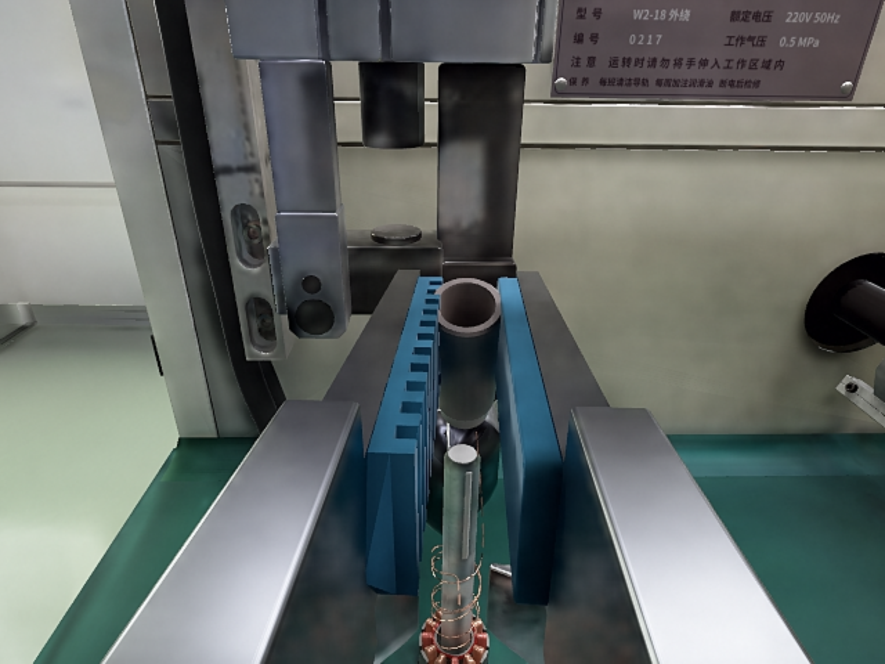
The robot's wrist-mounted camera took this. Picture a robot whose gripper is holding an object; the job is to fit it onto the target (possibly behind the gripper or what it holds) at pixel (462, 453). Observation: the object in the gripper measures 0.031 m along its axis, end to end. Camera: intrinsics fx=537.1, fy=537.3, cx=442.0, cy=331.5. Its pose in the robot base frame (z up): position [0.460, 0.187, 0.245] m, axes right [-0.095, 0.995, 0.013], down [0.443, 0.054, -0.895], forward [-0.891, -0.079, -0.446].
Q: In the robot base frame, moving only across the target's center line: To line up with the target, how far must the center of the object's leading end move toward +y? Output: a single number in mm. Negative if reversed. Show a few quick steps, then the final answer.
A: Move to the right ≈ 0.0 mm, along [-0.04, 1.00, 0.00]
Move away from the viewer ≈ 1.8 mm, along [-1.00, -0.04, 0.00]
y: 0.0 × 1.0 + 1.8 × -0.04 = -0.1 mm
Answer: -0.1

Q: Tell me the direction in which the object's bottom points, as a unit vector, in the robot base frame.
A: [-0.45, -0.01, -0.89]

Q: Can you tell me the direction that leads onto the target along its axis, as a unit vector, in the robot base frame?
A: [0.00, 0.00, -1.00]

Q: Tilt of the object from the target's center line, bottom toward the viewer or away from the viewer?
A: away

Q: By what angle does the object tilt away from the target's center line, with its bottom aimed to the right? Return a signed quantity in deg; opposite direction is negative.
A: 0

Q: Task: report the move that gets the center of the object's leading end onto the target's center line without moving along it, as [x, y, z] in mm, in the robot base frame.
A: [-1.8, -0.1, 0.0]

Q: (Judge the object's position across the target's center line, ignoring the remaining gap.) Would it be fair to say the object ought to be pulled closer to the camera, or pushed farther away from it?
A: pushed

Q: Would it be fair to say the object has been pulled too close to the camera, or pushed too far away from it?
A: pulled
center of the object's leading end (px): (464, 407)
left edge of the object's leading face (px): (439, 406)
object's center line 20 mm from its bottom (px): (465, 346)
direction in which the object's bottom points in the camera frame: [0.02, 0.60, 0.80]
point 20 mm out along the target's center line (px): (465, 368)
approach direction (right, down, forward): [-0.01, 0.89, 0.45]

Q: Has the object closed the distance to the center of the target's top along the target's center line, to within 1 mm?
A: no
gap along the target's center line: 12.5 mm
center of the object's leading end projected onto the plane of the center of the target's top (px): (462, 459)
